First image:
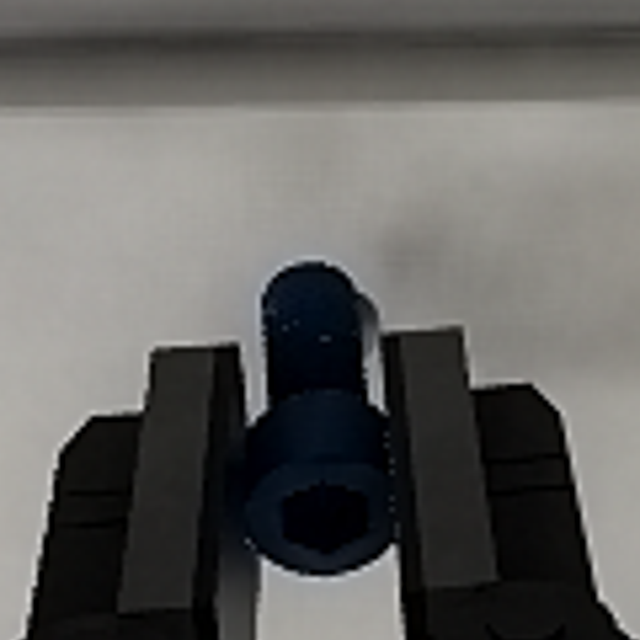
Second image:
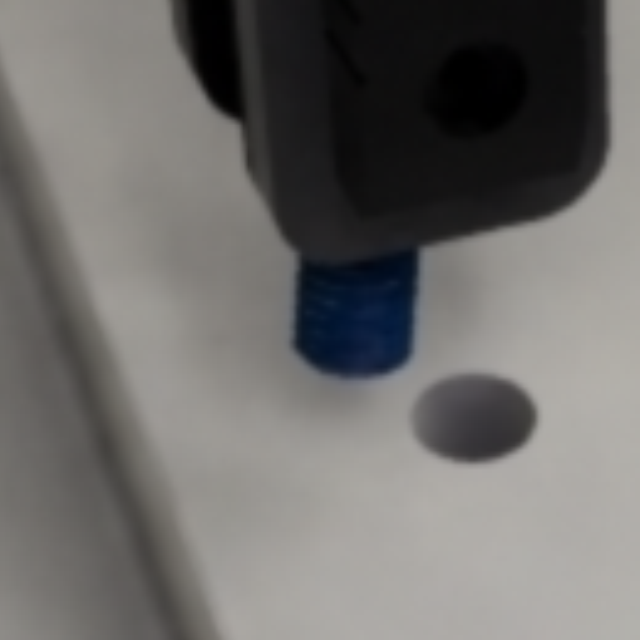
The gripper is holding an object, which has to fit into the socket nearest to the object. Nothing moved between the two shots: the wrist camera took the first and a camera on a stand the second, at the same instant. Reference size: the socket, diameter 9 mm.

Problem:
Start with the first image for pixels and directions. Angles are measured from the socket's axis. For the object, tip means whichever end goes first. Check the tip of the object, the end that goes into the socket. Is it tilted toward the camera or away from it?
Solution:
Toward the camera
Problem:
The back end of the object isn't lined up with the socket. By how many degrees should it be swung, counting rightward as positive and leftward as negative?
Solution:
-11°
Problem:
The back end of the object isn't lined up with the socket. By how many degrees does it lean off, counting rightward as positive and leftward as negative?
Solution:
+11°
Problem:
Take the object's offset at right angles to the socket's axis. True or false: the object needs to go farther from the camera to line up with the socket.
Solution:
True
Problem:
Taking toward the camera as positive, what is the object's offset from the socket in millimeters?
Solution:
8.4 mm
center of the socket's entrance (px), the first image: [331, 326]
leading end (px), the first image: [309, 296]
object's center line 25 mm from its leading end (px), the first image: [322, 487]
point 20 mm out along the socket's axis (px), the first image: [303, 448]
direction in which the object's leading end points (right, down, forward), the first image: [-0.12, -0.55, 0.83]
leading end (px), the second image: [352, 348]
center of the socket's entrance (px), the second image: [472, 415]
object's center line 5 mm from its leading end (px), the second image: [355, 286]
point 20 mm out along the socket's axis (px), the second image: [471, 202]
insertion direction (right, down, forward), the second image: [-0.04, 0.77, 0.64]
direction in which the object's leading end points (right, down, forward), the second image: [-0.09, 0.88, 0.47]
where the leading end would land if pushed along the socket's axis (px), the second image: [356, 447]
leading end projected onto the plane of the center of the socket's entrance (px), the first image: [322, 243]
